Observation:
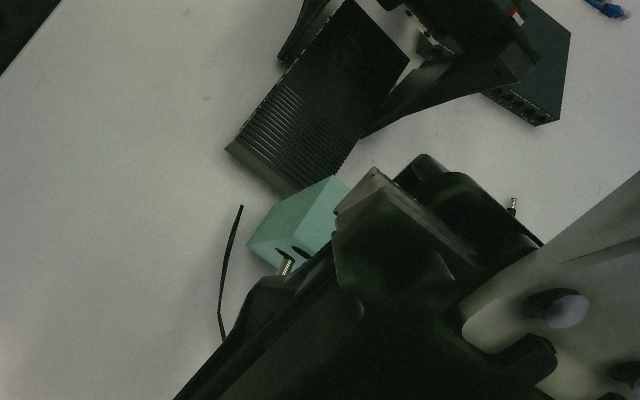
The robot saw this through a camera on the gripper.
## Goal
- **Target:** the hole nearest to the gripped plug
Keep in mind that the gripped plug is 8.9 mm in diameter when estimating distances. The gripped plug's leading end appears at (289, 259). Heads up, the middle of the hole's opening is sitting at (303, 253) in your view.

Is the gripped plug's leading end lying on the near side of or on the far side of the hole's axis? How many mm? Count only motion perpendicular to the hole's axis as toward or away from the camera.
Can't tell exactly from this view: somewhere between 7 mm to the near side and 3 mm to the far side. I'd look again from closer, or from another side.

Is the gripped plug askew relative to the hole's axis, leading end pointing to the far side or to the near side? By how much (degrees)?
far side, 10°

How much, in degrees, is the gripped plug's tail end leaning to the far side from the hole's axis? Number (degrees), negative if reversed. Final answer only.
-10

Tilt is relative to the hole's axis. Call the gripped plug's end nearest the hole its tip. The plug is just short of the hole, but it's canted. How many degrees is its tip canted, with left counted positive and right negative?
+8°

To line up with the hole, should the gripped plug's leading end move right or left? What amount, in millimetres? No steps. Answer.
right, 4 mm

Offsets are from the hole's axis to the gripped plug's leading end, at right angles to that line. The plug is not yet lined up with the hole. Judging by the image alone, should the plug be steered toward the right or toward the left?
Toward the right
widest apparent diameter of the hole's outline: 24 px
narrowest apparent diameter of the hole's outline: 5 px
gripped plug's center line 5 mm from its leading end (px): (285, 269)
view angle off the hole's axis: 78°
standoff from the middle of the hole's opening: 6 mm
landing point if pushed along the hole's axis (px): (296, 249)
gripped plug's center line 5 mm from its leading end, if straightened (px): (283, 268)
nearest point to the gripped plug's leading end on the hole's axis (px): (296, 264)
